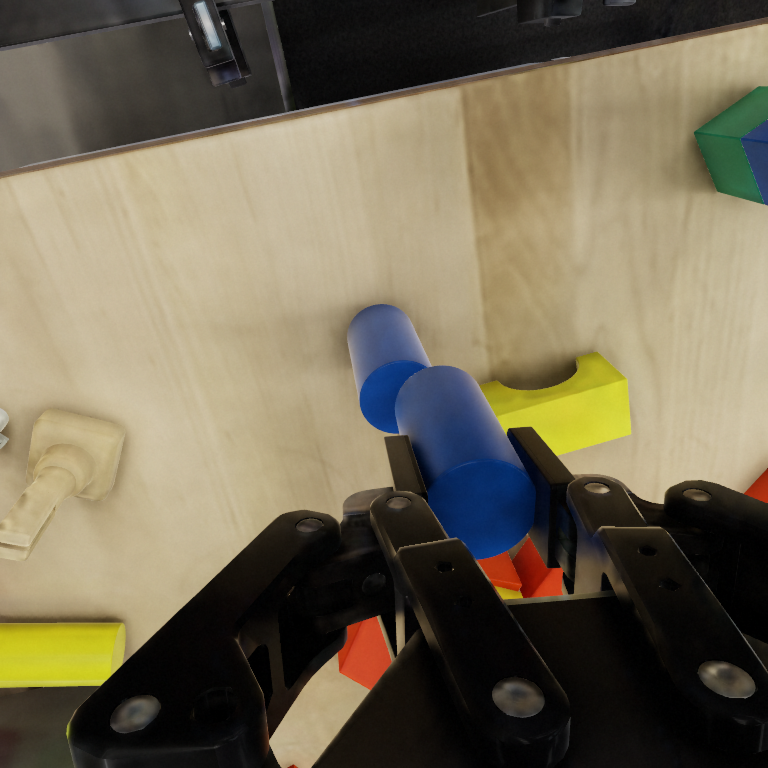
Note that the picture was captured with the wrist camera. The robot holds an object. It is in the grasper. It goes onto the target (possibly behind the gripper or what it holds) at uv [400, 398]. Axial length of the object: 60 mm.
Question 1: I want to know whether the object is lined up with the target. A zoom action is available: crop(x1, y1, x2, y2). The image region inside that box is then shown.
crop(250, 320, 520, 590)
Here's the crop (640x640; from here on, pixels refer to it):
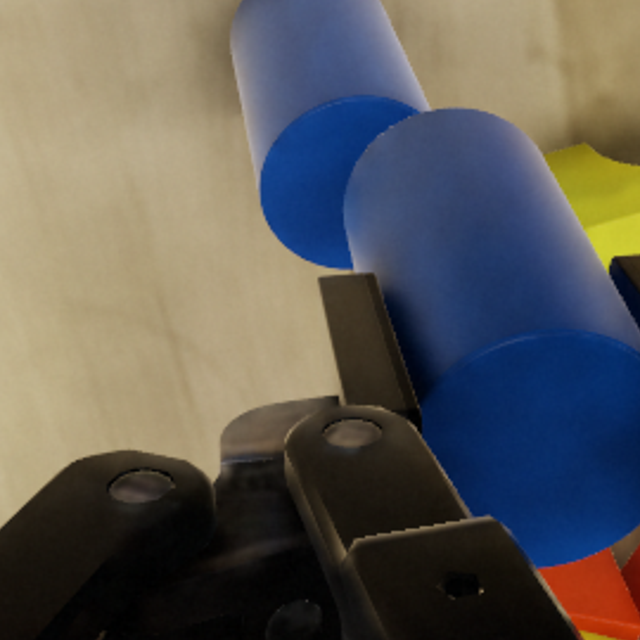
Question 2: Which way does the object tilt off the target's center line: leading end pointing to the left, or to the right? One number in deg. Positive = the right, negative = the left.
+1
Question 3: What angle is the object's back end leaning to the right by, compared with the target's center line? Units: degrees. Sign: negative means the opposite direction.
-1
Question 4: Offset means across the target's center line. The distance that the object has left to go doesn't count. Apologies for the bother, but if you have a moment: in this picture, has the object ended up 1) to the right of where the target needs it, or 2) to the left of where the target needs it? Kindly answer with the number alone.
1
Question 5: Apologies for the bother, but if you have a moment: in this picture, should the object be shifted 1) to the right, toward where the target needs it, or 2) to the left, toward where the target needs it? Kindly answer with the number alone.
2
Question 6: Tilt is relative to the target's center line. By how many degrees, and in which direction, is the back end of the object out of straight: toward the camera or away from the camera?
4°, toward the camera
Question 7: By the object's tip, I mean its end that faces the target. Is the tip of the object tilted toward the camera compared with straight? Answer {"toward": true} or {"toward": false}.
{"toward": false}
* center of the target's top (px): (357, 187)
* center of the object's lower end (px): (447, 203)
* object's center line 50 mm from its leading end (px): (523, 404)
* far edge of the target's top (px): (388, 265)
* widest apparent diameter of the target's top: 198 px
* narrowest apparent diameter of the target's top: 171 px
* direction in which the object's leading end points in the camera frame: [-0.08, -0.40, 0.91]
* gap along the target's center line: 14.7 mm
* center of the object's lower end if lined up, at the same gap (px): (373, 236)
